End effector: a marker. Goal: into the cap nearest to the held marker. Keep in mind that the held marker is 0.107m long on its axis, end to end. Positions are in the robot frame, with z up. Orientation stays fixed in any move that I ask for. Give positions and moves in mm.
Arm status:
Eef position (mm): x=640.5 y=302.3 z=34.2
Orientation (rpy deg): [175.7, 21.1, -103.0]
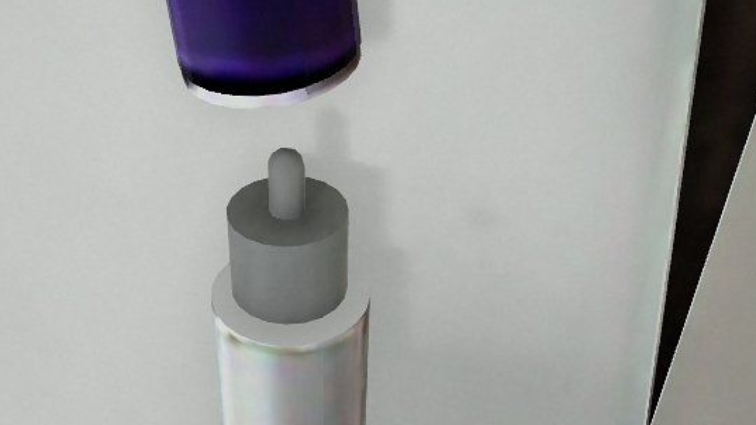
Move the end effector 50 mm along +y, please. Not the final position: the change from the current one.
x=0.0 y=50.0 z=0.0
